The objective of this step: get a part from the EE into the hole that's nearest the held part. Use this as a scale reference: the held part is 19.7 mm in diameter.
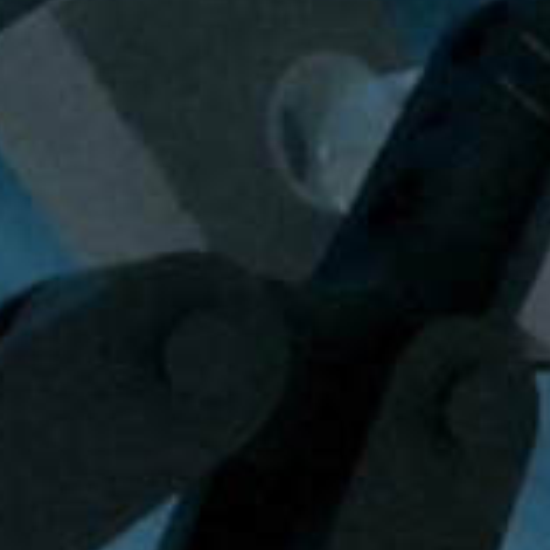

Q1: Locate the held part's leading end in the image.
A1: [385, 155]
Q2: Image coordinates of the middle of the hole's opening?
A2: [337, 132]
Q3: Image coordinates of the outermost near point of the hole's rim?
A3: [277, 145]
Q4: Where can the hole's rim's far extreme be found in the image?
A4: [394, 119]
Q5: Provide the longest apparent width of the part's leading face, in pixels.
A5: 154
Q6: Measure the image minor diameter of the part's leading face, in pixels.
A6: 134
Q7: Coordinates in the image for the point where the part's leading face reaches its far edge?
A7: [449, 140]
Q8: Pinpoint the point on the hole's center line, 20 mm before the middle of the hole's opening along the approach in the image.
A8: [426, 110]
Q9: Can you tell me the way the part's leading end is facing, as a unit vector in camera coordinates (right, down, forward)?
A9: [-0.46, 0.01, 0.89]
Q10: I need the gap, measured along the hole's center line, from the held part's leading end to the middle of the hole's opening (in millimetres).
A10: 18.3
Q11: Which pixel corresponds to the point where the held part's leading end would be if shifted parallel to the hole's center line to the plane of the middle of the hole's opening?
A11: [306, 172]
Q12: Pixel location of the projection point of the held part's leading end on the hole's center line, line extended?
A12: [418, 112]
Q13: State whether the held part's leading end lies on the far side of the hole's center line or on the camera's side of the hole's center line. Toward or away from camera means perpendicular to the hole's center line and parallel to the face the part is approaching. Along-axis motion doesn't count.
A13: camera's side
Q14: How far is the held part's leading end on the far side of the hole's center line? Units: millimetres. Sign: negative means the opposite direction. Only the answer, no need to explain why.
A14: -7.0
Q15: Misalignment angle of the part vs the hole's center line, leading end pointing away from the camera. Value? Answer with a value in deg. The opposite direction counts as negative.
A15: 10
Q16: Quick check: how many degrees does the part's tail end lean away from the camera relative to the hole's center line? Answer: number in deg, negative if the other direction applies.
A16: -10
